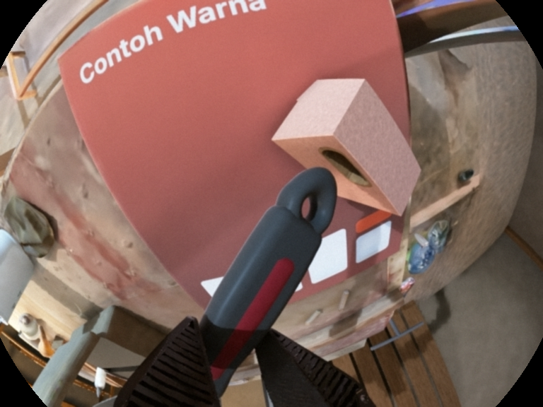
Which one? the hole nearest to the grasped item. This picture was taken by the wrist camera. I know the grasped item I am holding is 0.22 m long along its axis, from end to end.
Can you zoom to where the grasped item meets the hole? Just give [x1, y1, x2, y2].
[200, 90, 480, 370]
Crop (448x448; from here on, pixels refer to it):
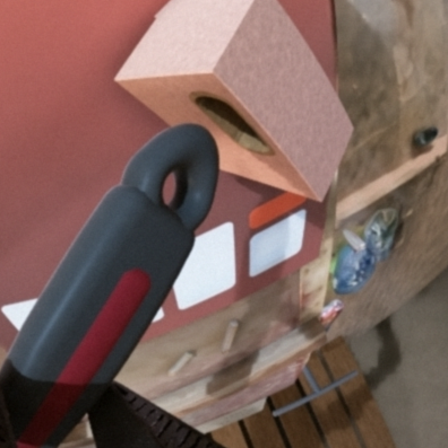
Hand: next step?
Swing the grasped item's back end 2.7° to the left and 10.1° away from the viewer, pivoting on its leading end. Shift the grasped item 7 mm to the right. Then push it straight in.
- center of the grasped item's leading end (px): (202, 128)
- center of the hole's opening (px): (233, 125)
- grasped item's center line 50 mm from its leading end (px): (113, 284)
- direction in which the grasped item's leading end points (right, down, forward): [0.51, -0.84, 0.20]
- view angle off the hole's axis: 70.1°
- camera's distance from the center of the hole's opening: 10.0 cm
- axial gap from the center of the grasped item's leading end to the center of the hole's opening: 6 mm
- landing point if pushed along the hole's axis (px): (212, 112)
